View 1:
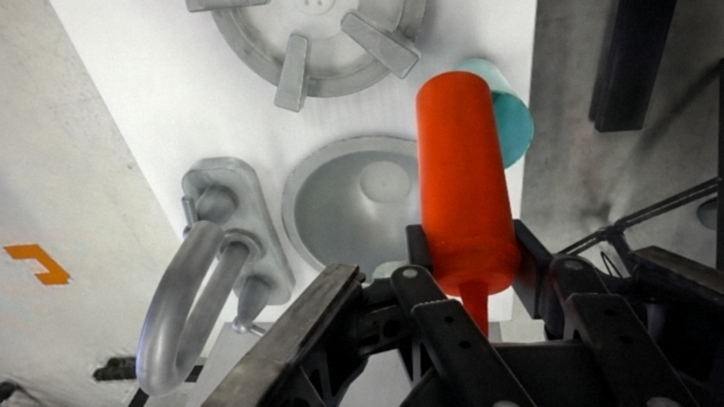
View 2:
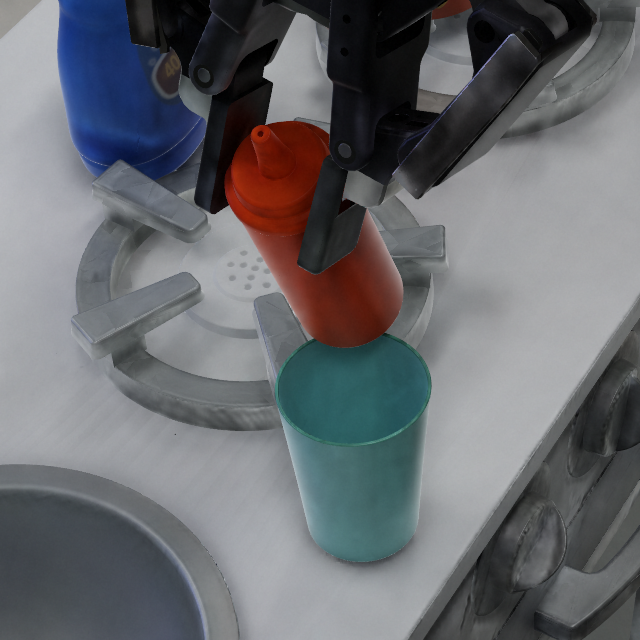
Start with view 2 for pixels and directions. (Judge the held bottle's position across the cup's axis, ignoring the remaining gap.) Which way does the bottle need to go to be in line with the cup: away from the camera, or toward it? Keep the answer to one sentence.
It needs to go toward the camera.

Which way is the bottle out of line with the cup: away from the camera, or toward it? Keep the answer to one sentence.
It is out of line away from the camera.

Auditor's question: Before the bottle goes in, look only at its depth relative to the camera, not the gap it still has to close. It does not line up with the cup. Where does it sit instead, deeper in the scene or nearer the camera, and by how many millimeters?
Deeper in the scene, 29.6 mm

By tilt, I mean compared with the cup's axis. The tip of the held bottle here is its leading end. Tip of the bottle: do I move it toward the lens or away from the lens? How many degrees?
Toward the lens, 19°

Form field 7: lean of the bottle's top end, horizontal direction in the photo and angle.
Left, 11°
